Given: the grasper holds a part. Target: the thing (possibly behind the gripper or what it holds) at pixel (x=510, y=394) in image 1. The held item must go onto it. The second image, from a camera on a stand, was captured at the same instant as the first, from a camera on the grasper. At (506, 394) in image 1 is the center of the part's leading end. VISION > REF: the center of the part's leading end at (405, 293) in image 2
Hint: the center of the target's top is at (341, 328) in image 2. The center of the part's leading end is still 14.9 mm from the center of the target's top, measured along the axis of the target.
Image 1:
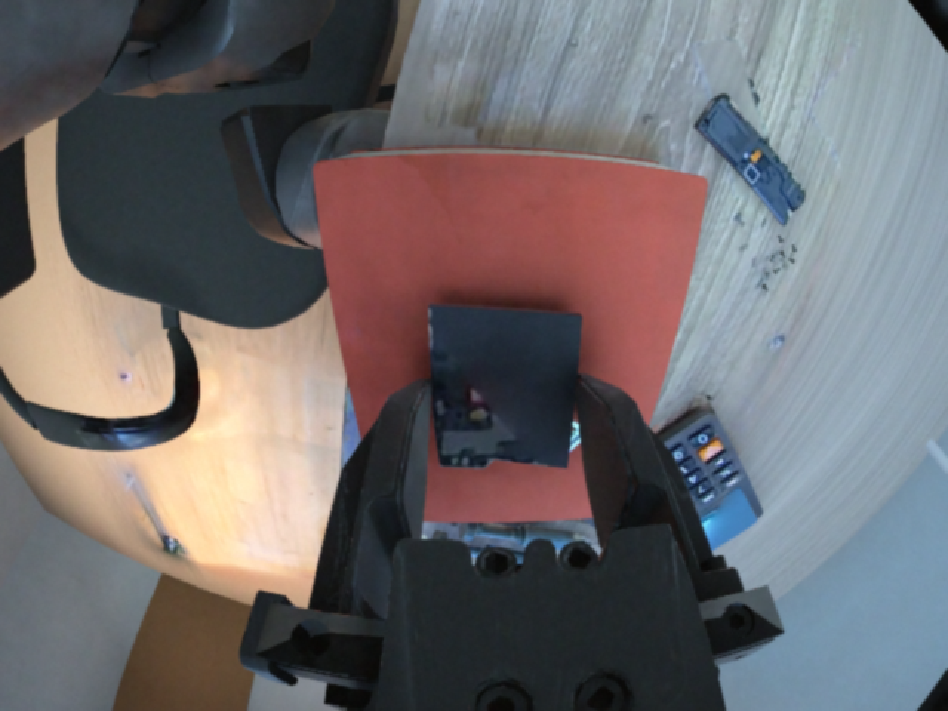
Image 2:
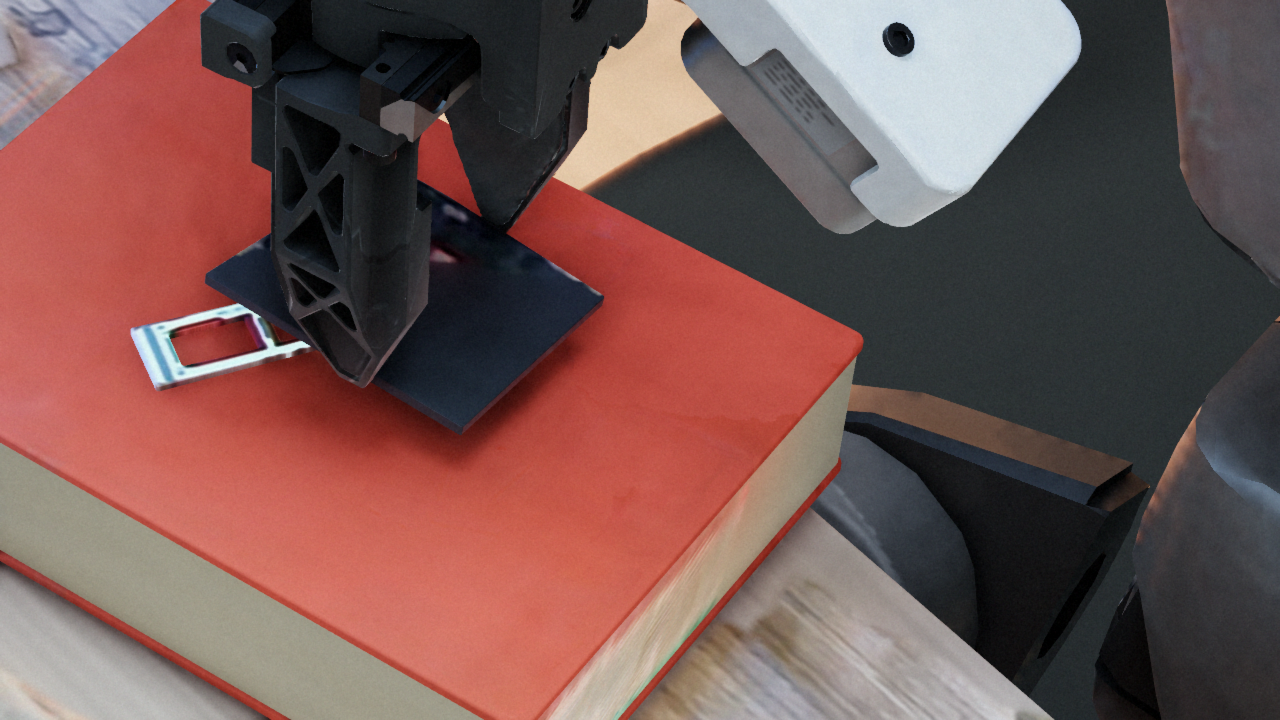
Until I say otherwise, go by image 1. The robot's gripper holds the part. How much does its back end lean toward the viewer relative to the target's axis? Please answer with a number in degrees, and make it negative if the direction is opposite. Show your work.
Leading end at (506, 394)
10 mm back along its center line: (509, 412)
If it were straight, that would be at (509, 415)
The difference has a component of 3.0 px toward the viewer
At about 2.61 px/mm, that's 3.0 / 2.61 = 1.1 mm
Its back end leans asin(1.1 / 10) = 6° that way, so its leading end points away from the viewer
Answer: +6
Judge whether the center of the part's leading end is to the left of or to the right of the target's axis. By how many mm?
left, 1.1 mm
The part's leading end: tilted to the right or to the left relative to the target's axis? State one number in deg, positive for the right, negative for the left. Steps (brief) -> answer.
Leading end at (506, 394)
10 mm back along its center line: (509, 412)
If it were straight, that would be at (509, 415)
The difference has a component of 0.6 px to the right
At about 3.49 px/mm, that's 0.6 / 3.49 = 0.2 mm
Its back end leans asin(0.2 / 10) = 1° that way, so its leading end points to the left
Answer: -1
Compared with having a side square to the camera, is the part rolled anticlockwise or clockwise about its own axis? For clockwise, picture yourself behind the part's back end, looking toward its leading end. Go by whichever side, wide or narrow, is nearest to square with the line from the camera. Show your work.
Across its leading end, its midline runs from (432, 393) to (578, 393)
Square to the camera, that would run from (434, 404) to (579, 382)
So it's rolled about 10° clockwise
Answer: clockwise
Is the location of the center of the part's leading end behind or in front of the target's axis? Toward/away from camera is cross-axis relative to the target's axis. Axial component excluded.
in front
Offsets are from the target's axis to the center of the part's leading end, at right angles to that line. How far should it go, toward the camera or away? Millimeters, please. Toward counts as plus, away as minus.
-12.4 mm
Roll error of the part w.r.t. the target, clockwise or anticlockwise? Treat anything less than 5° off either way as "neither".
neither
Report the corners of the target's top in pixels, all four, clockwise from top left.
(310, 162), (711, 173), (614, 516), (381, 522)
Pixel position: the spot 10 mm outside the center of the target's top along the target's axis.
(512, 413)
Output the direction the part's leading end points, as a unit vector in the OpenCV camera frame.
[-0.01, -0.44, 0.90]
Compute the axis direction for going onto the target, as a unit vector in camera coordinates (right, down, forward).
[-0.01, -0.54, 0.84]
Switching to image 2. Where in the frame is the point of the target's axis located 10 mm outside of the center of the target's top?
(342, 292)
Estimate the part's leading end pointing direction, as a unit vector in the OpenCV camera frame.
[-0.17, 0.62, 0.77]
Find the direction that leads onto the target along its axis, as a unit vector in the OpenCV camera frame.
[-0.08, 0.67, 0.74]
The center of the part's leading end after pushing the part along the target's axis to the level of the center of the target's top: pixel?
(402, 347)
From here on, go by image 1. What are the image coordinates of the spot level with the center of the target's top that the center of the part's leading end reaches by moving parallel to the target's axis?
(503, 366)
